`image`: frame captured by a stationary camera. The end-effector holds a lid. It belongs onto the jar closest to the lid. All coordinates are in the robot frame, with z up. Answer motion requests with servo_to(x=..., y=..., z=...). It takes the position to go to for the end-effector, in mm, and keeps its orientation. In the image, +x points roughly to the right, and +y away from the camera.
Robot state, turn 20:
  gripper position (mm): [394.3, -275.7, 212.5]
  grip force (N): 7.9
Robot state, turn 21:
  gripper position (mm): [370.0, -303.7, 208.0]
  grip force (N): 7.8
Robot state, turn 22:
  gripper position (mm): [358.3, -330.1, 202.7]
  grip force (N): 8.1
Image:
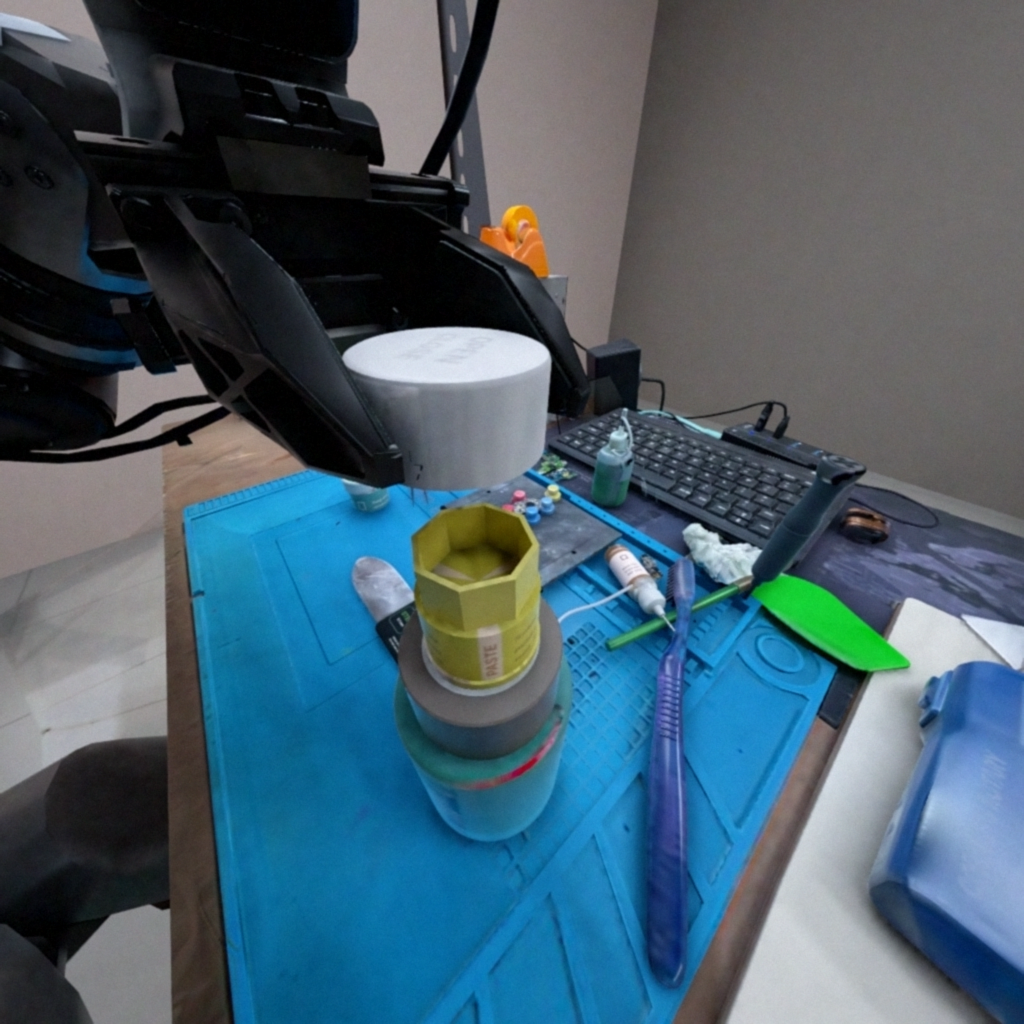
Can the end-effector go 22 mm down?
servo_to(x=358.3, y=-330.1, z=180.7)
